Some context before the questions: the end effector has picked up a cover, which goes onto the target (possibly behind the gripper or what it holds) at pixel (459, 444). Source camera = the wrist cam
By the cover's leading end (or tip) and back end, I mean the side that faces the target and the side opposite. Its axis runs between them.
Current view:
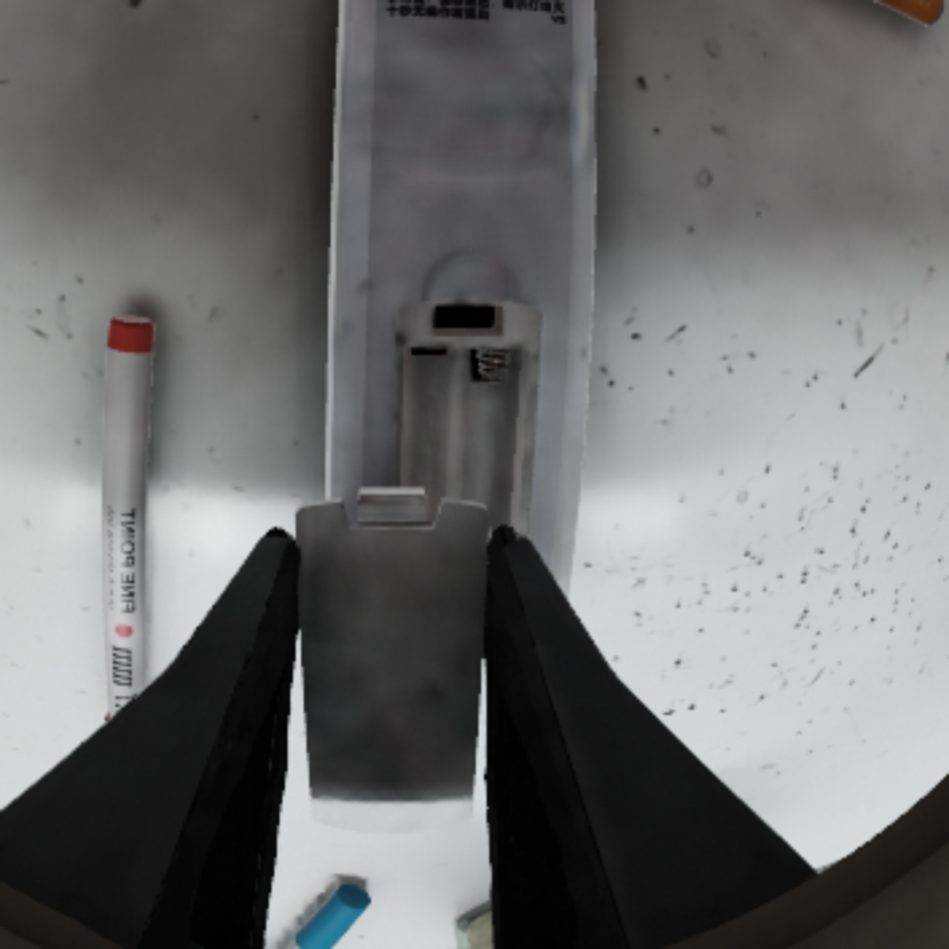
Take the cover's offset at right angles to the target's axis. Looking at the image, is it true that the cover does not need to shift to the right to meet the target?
No
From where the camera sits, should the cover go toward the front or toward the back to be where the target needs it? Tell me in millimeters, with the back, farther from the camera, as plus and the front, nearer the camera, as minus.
+6 mm
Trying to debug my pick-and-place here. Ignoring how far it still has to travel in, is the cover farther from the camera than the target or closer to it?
Closer
